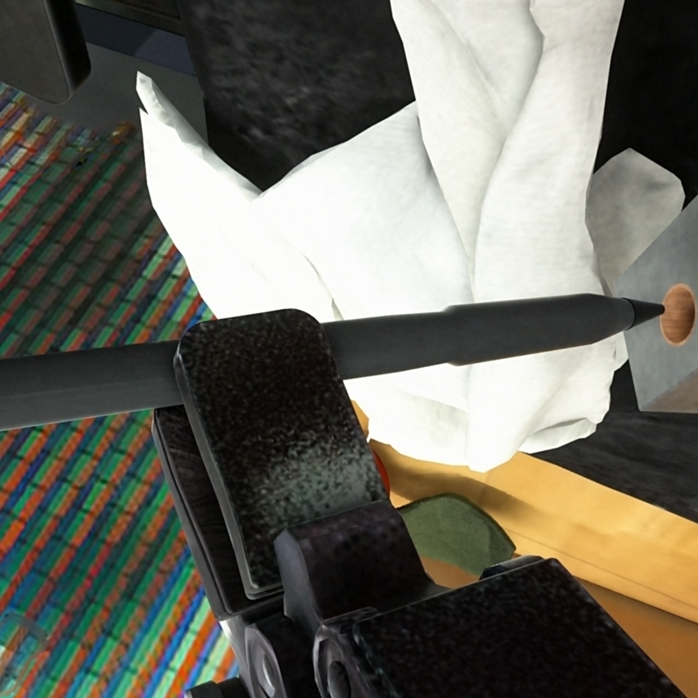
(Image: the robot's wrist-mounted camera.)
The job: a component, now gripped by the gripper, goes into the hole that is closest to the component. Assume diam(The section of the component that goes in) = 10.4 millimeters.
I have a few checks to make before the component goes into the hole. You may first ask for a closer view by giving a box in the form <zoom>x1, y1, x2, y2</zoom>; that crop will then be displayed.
<zoom>458, 200, 698, 440</zoom>
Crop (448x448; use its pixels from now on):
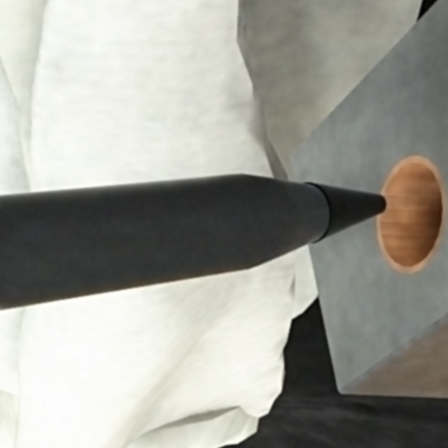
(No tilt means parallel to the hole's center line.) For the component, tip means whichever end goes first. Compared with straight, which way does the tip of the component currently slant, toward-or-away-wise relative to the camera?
Away from the camera
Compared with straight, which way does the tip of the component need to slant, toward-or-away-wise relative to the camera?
Toward the camera
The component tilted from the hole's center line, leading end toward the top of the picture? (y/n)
yes
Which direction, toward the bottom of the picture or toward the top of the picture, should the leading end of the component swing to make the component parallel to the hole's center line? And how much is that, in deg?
down, 8 degrees
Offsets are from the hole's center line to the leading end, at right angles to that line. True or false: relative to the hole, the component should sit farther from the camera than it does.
True
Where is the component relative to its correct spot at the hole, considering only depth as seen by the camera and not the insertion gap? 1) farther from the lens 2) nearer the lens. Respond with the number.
2
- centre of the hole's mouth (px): (410, 214)
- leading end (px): (379, 203)
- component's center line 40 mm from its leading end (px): (71, 243)
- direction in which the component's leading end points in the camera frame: [0.91, -0.12, 0.40]
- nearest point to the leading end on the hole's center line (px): (344, 210)
